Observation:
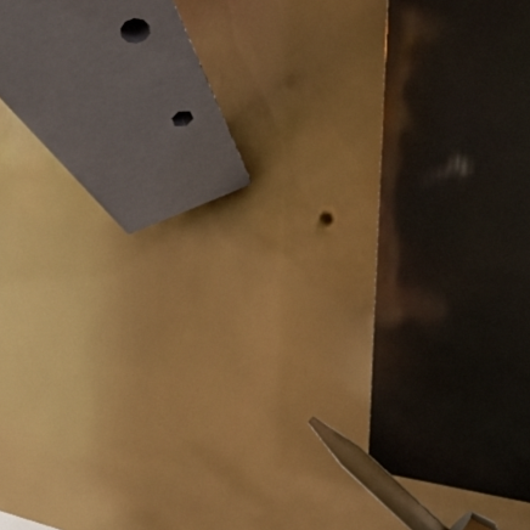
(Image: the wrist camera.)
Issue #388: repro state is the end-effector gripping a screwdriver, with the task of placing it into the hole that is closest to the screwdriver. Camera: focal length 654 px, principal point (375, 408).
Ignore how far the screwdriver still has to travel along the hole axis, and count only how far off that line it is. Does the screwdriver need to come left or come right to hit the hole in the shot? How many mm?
Left, 3 mm

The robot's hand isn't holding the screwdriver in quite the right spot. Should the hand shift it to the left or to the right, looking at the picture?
It should shift it to the left.

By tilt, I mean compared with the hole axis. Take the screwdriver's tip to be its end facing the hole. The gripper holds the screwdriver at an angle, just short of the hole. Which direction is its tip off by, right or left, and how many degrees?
Left, 24 degrees

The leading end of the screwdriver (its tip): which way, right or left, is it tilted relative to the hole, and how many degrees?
Left, 24°

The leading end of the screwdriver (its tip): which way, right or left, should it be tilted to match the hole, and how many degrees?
Right, 24°

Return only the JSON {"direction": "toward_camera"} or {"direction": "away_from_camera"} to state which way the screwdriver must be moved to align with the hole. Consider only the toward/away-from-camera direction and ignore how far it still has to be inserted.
{"direction": "toward_camera"}

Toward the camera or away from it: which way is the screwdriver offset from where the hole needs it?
Away

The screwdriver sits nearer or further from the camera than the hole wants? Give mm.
Further, 7 mm.

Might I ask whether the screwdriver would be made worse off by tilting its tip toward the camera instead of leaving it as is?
Yes

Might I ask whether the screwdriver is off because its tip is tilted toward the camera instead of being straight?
Yes
